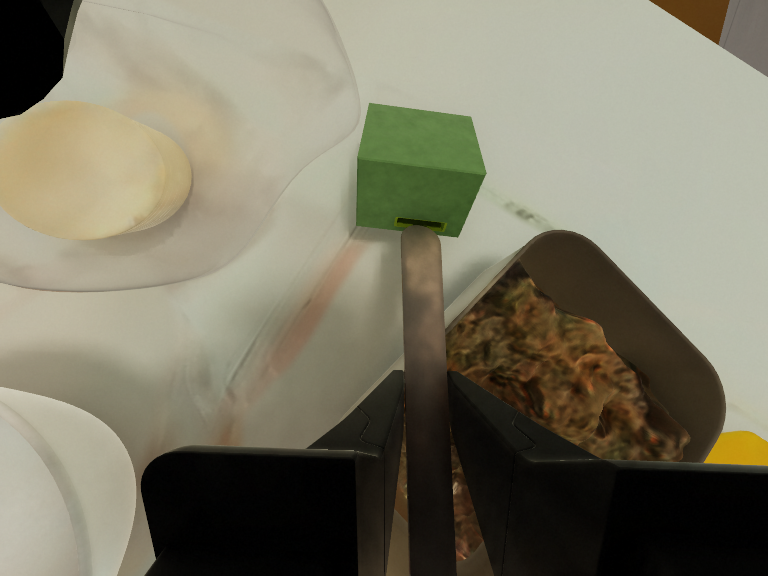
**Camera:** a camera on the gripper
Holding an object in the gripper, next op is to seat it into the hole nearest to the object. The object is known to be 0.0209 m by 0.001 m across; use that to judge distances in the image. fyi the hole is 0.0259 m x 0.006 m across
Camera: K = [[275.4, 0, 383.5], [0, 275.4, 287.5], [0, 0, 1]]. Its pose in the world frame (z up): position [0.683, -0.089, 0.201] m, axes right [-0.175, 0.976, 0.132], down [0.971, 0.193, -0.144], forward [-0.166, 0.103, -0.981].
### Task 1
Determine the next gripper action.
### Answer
Twist the object 5° anticlockwise, as seen from its back end. Move the object 4 mm further from the camera. Then guide it straight in.

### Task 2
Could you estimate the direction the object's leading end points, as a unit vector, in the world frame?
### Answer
[-0.91, -0.06, -0.42]

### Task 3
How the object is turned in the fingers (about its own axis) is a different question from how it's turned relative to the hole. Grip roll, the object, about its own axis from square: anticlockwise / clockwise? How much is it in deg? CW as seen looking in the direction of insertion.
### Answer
Clockwise, 13°

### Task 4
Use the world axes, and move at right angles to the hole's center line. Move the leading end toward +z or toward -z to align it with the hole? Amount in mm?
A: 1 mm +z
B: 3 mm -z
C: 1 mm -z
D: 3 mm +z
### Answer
B

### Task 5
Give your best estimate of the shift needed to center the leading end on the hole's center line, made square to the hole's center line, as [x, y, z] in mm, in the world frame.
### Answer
[1.5, 1.2, -3.2]

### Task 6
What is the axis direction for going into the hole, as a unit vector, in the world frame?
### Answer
[-0.90, -0.04, -0.44]
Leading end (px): [420, 226]
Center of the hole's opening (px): [420, 224]
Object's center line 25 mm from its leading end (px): [421, 263]
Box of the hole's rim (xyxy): [396, 217, 445, 231]
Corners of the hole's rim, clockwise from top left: [397, 217], [445, 223], [442, 231], [396, 226]
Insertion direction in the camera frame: [0.06, -0.81, 0.58]
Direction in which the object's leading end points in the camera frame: [0.05, -0.83, 0.55]
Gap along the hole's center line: 5 mm
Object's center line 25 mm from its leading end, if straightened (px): [421, 262]
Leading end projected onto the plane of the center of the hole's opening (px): [420, 219]
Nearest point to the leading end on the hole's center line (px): [420, 231]
